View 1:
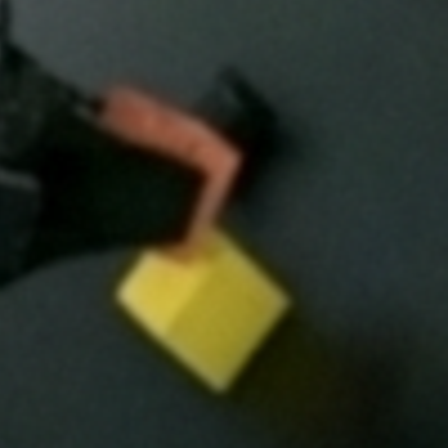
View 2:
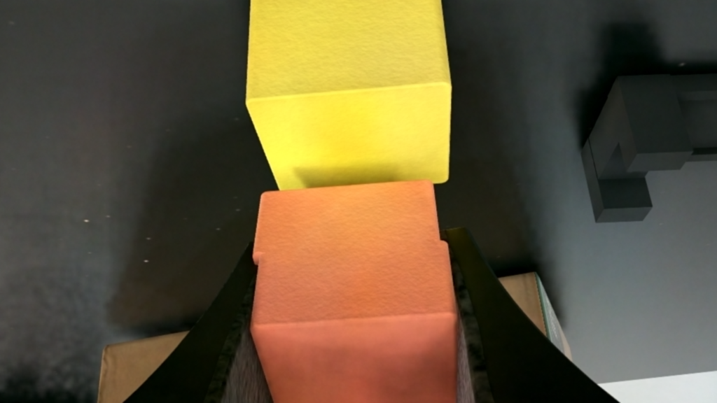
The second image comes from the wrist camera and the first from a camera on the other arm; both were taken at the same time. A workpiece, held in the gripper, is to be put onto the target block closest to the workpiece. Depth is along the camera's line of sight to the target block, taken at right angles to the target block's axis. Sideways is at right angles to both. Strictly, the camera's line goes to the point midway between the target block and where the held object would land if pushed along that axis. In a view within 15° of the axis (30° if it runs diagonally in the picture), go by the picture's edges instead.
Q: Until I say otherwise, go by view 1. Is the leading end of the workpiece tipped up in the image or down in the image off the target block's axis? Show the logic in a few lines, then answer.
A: Leading end at (194, 194)
10 mm back along its center line: (168, 184)
If it were straight, that would be at (174, 174)
The difference has a component of 11.5 px down in the image
At about 3.53 px/mm, that's 11.5 / 3.53 = 3.3 mm
Its back end leans asin(3.3 / 10) = 19° that way, so its leading end points up in the image
So: Up
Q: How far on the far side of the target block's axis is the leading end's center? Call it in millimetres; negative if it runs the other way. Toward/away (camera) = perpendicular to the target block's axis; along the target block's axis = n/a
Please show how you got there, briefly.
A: View 1: leading end at (194, 194), target block at (172, 268)
View 2: leading end at (354, 246), target block at (356, 146)
Let g be the gap along the axis, d the offset away from view 1's camera, and s the offset downward in view 1
s ≈ -20.0 mm
In view 1 it looks 8.6 mm out along the axis: 0.85 g + 0.53 d + 0.01 s = 8.6
In view 2 it looks -1.2 mm across the axis (right is positive): 1.0 d - 0.05 s = -1.2
Solving: g = 11.7 mm, d = -2.2 mm
So: -2.2
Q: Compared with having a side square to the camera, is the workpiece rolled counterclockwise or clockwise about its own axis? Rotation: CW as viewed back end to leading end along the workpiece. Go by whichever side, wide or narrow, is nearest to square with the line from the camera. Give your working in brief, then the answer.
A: Across its leading end, its midline runs from (170, 250) to (220, 138)
Square to the camera, that would run from (174, 253) to (216, 136)
So it's rolled about 9° clockwise
So: Clockwise
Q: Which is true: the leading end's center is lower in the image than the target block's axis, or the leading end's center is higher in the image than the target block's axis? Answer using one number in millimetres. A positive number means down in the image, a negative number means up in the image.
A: -20.0
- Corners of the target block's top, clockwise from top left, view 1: (186, 202), (231, 241), (158, 338), (115, 294)
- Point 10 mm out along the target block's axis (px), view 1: (152, 249)
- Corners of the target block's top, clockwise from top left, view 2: (242, 100), (452, 82), (449, 183), (280, 196)
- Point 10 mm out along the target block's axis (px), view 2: (358, 192)
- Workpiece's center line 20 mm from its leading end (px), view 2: (355, 324)
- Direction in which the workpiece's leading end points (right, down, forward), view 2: [0.00, -0.68, 0.74]
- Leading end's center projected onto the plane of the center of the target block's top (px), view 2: (353, 197)
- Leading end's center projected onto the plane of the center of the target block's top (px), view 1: (217, 217)
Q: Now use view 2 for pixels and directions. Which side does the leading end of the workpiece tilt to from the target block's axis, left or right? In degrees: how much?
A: 1 degree right
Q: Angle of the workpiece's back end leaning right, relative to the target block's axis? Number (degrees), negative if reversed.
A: -1
